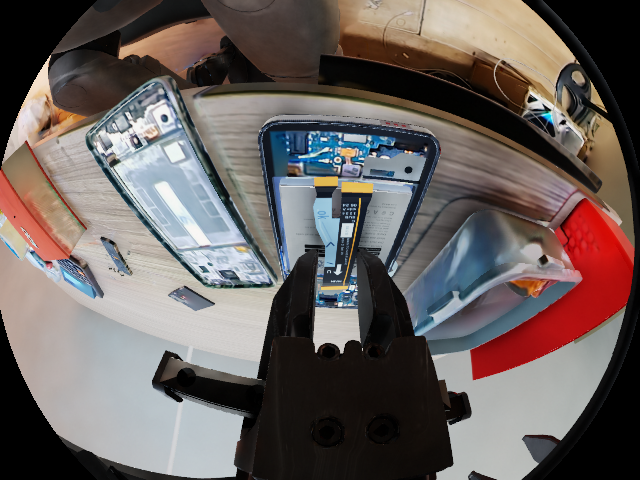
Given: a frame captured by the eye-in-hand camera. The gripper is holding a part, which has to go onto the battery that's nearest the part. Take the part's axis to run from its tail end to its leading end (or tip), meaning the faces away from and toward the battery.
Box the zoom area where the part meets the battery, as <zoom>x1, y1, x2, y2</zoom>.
<zoom>220, 130, 450, 360</zoom>
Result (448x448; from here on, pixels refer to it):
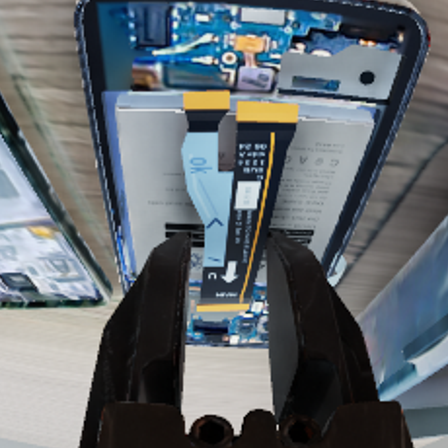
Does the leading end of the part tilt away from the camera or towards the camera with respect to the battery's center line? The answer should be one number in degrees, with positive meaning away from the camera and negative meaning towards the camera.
0
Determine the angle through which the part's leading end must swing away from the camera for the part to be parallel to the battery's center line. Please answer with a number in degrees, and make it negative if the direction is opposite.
0
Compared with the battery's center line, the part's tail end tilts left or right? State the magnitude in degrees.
right, 1°
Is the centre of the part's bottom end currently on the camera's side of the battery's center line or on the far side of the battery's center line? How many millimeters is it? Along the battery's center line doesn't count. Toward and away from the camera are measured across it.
far side, 4.4 mm
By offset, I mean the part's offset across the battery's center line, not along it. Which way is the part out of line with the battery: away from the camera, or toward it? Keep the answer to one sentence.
It is out of line away from the camera.
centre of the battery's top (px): x=235, y=214
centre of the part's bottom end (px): x=235, y=232
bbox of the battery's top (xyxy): [111, 106, 376, 283]
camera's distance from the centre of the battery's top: 12.0 cm
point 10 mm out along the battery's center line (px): x=235, y=243
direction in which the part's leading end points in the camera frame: [0.02, -0.76, 0.64]
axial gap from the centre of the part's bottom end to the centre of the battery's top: 2.8 mm
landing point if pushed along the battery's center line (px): x=235, y=224
